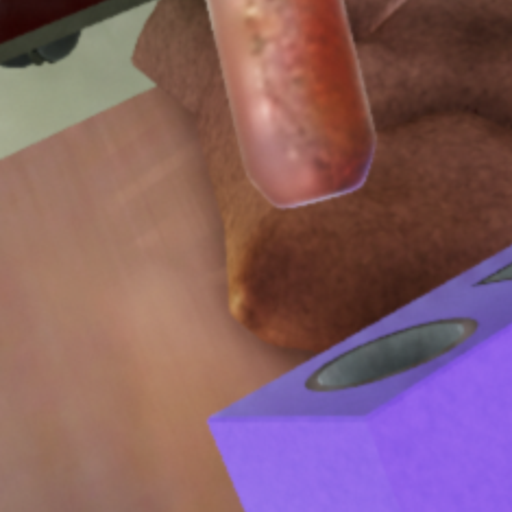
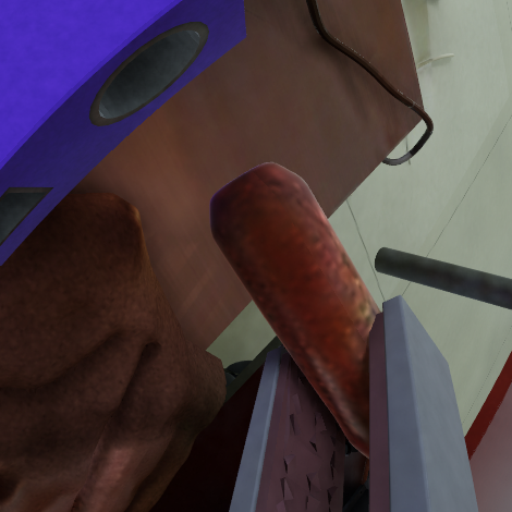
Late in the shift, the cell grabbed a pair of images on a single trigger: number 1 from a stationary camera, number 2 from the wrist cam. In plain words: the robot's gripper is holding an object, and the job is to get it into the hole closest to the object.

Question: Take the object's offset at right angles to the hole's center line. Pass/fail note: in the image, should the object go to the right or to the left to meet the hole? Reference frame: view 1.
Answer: To the right
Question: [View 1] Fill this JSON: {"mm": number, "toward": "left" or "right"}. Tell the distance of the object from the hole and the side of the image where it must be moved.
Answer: {"mm": 1.3, "toward": "right"}
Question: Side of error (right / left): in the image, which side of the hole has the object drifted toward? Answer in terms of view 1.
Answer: Left
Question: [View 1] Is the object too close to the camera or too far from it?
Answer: Too far
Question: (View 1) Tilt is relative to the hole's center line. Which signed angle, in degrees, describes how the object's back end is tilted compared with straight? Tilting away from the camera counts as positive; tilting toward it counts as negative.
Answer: +5.4°
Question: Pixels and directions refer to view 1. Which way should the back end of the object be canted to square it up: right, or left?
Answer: It should be canted left.
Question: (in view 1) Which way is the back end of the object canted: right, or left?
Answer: It's canted right.
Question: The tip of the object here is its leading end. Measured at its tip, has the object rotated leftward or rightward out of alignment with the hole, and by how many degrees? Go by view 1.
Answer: Leftward, 7.8°
